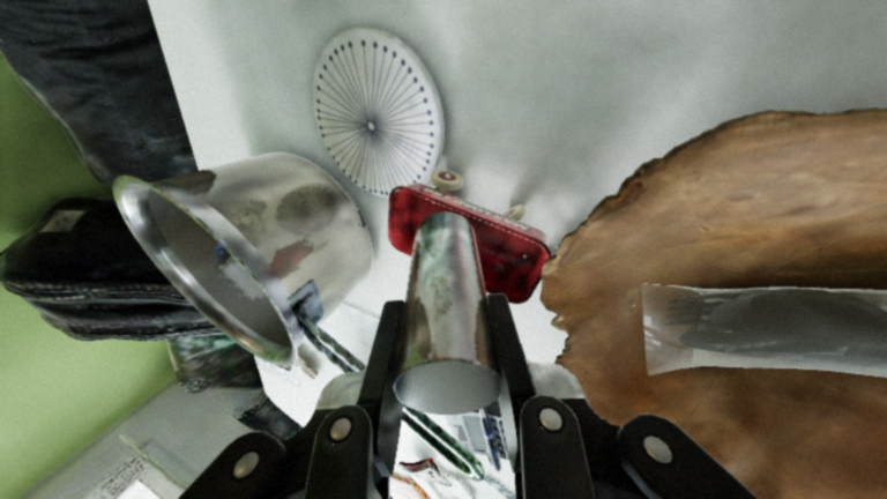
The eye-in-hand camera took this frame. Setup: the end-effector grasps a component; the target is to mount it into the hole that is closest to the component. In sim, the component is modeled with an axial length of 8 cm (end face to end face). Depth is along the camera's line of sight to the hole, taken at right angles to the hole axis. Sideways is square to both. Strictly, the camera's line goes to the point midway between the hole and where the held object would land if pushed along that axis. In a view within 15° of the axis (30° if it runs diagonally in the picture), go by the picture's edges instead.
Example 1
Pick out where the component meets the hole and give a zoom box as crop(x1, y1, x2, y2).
crop(260, 70, 670, 480)
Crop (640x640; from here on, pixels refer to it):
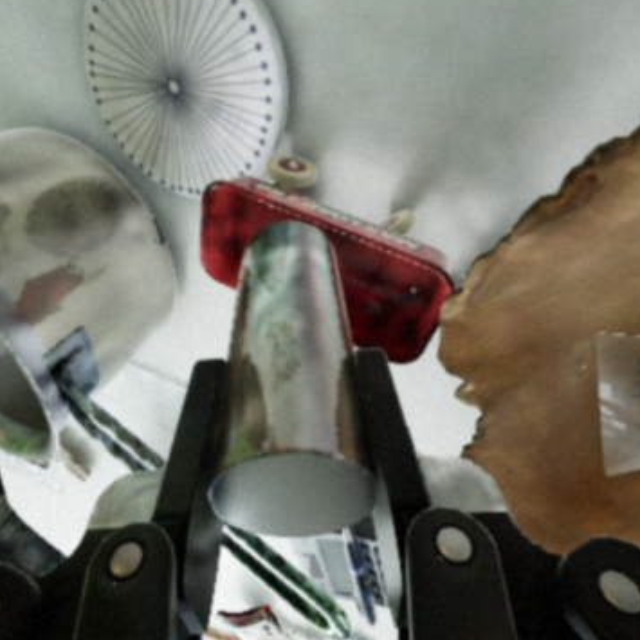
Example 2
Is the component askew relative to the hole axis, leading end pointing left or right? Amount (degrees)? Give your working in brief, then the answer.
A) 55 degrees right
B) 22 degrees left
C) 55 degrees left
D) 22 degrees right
Leading end at x=288, y=261
50 mm back along its center line: x=291, y=374
If it were straight, that would be at x=204, y=357
The difference has a component of 76.9 px right
At about 4.02 px/mm, that's 76.9 / 4.02 = 19.1 mm
Its tail end leans asin(19.1 / 50) = 22° that way, so its leading end points left
So: B
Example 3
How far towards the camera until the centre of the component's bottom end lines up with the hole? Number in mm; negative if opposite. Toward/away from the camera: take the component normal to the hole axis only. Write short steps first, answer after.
Leading end at x=288, y=261, hole at x=308, y=275
Gap along the axis ≈ 11.3 mm
Pushed straight in, it lands at x=302, y=246
Its miss has a component of 18.4 px towards the camera
Scale that way ≈ 2.11 px/mm
Offset = 18.4 / 2.11 = 8.7 mm
So: -8.7
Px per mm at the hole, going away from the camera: 2.0
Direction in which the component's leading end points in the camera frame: [-0.01, -0.59, 0.81]
